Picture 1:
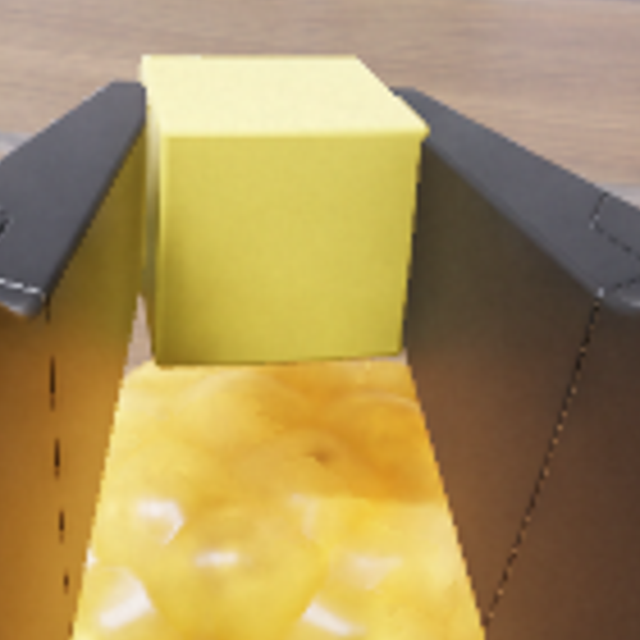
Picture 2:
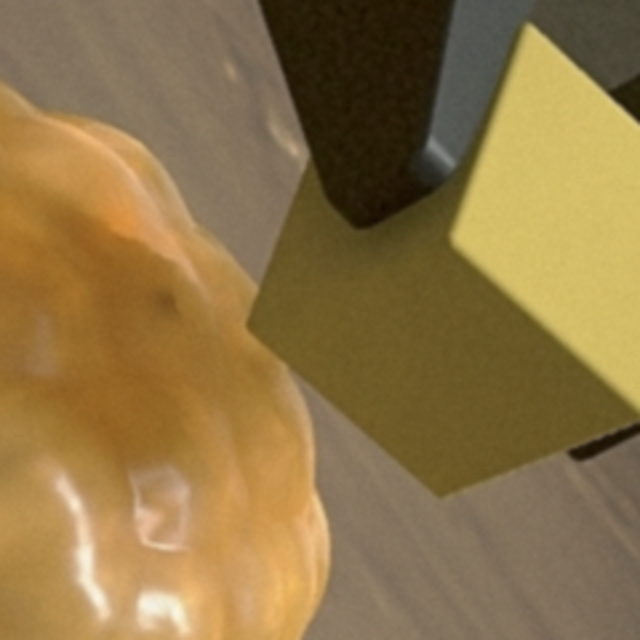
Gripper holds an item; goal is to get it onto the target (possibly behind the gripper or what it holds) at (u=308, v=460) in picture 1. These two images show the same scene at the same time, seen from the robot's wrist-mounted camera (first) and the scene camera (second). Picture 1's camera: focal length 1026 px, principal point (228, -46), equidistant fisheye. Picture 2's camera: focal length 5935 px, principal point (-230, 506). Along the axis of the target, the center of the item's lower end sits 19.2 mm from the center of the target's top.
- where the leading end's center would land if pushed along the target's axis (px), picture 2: (218, 393)
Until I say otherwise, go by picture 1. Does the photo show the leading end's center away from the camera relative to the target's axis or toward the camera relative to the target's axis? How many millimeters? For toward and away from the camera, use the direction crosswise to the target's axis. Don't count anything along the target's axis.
3 mm away
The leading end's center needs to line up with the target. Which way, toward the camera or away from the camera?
toward
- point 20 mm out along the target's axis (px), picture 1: (326, 325)
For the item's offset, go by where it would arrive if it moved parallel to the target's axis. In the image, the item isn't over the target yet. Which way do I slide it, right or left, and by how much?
Right, 7 mm
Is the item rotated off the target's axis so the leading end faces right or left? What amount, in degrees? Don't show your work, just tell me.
1.3° right
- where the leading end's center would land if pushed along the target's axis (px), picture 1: (247, 435)
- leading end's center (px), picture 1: (258, 306)
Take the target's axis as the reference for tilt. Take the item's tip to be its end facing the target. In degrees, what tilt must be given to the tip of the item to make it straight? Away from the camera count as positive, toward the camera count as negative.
+7.4°
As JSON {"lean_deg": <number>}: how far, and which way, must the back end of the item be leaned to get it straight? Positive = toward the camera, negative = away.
{"lean_deg": 7.4}
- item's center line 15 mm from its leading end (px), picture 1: (267, 178)
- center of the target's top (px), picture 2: (181, 309)
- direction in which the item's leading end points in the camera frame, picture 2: [-0.62, 0.27, 0.74]
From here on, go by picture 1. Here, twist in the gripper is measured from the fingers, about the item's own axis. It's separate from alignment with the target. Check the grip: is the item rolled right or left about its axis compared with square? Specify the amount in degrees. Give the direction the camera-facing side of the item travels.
6.0° right
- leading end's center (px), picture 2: (380, 308)
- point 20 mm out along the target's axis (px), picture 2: (349, 218)
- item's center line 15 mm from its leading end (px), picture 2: (506, 253)
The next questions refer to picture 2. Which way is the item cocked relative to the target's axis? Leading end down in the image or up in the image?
up
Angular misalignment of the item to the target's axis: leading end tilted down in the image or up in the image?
up
